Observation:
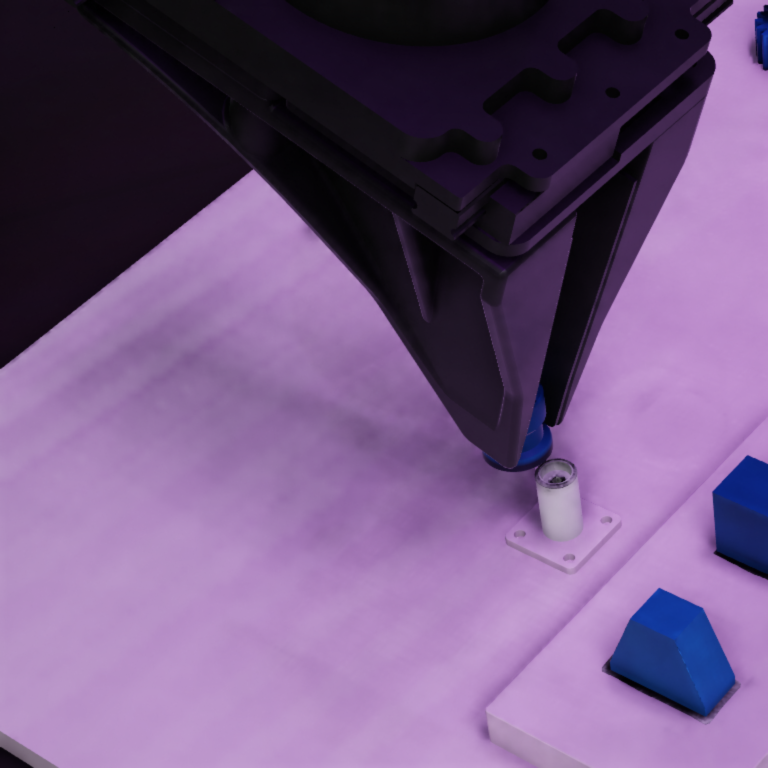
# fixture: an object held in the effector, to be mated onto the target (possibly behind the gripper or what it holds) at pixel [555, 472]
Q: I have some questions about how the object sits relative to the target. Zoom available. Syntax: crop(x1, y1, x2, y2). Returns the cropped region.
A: crop(430, 360, 610, 540)
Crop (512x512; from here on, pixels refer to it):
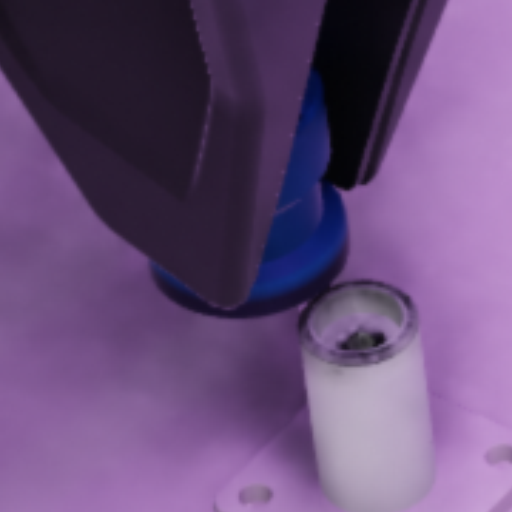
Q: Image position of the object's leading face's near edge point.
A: (258, 322)
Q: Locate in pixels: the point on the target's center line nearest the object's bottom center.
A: (354, 295)
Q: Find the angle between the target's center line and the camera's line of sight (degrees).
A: 47°
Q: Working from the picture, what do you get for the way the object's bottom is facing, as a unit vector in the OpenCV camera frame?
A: [0.14, 0.76, 0.63]
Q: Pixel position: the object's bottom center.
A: (249, 255)
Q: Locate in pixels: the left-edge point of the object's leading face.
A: (147, 268)
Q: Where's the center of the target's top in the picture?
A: (357, 318)
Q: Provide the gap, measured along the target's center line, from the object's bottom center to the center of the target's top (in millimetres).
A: 2 mm
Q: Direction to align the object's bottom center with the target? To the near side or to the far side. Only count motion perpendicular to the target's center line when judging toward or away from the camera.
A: Near side
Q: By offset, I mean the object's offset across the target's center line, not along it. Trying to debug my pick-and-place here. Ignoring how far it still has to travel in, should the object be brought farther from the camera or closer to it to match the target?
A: Closer
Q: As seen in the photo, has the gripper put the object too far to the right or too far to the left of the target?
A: It has put it too far to the left.
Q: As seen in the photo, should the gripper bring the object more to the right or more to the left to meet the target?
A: It should bring it more to the right.
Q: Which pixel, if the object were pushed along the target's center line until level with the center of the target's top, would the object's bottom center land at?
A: (252, 278)
